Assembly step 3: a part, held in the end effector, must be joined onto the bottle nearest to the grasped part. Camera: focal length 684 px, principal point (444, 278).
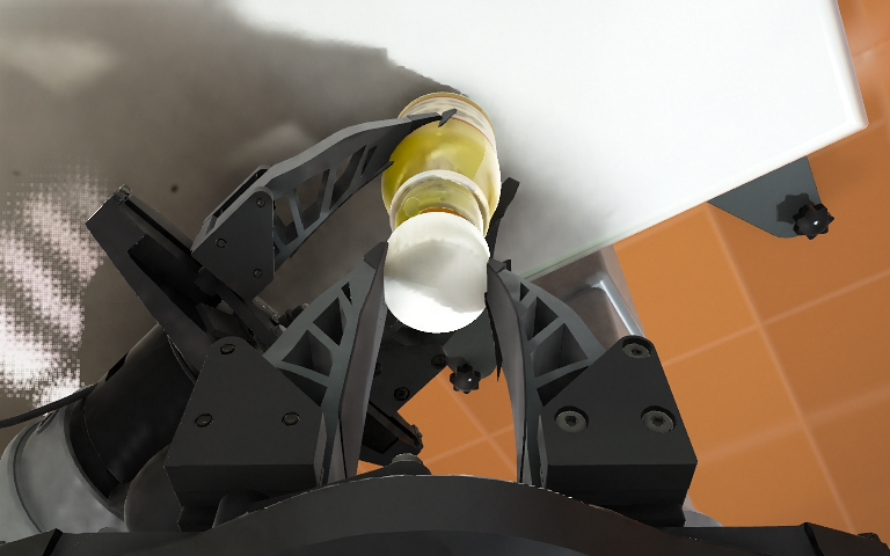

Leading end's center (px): (436, 259)
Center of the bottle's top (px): (436, 239)
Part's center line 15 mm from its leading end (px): (436, 285)
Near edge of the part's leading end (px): (439, 211)
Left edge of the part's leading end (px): (383, 257)
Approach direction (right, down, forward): [0.02, -0.55, 0.84]
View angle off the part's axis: 29 degrees
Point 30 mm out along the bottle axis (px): (433, 295)
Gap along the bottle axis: 6.9 mm
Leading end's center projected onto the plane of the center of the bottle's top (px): (437, 247)
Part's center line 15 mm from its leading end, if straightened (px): (435, 287)
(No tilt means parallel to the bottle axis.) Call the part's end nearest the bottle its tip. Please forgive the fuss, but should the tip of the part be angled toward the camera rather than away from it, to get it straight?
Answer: Yes
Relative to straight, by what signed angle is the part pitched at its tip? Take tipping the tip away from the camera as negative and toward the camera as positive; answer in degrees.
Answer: -3°
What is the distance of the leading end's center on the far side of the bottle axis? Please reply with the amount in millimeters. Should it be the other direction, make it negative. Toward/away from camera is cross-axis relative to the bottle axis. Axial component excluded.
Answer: +3.0
